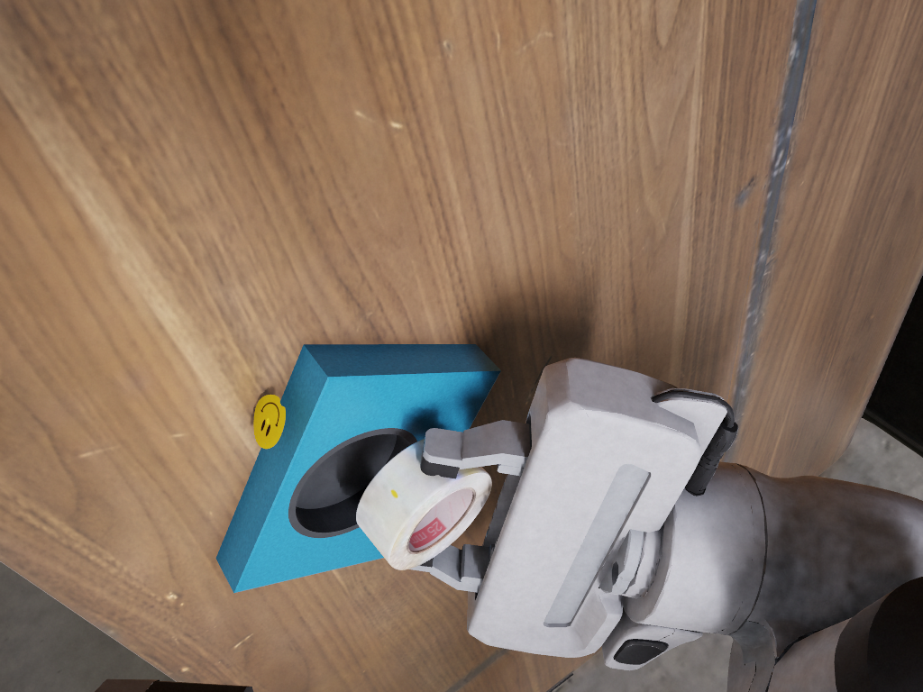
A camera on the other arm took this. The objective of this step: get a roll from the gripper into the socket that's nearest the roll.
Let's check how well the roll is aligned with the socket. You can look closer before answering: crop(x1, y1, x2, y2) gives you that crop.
crop(230, 340, 540, 650)
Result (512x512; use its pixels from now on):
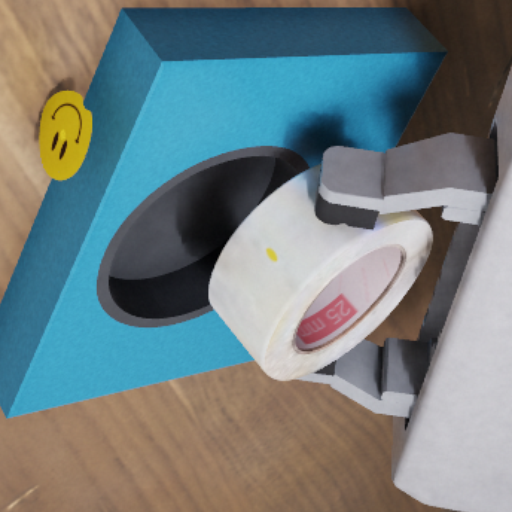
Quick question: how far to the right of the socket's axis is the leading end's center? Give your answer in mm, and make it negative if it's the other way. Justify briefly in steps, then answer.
Leading end at (292, 237), socket at (208, 240)
Gap along the axis ≈ 11.2 mm
Pushed straight in, it lands at (274, 212)
Its miss has a component of 69.5 px right
Scale that way ≈ 3.24 px/mm
Offset = 69.5 / 3.24 = 21.5 mm
=> 21.5
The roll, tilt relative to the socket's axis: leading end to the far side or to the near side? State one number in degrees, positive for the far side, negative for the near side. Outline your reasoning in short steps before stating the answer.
If it were straight, the roll would be seen about 60° from end-on
It's seen about 66° from end-on
Its tail end leans 66 - 60 = 6° to the far side, so its leading end points to the near side
=> -6
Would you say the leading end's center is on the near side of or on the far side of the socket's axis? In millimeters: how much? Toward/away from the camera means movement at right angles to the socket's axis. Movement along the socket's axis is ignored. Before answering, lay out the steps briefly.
Leading end at (292, 237), socket at (208, 240)
Gap along the axis ≈ 11.2 mm
Pushed straight in, it lands at (274, 212)
Its miss has a component of 16.9 px to the far side
Scale that way ≈ 1.69 px/mm
Offset = 16.9 / 1.69 = 10.0 mm
=> Far side, 10.0 mm
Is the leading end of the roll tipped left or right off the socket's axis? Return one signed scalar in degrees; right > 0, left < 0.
-4
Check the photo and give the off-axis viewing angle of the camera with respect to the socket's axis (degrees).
58°
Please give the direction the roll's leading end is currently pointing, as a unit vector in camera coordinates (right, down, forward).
[-0.64, -0.60, 0.48]
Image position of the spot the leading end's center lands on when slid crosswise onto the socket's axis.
(226, 266)
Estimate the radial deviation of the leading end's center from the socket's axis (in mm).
23.7 mm
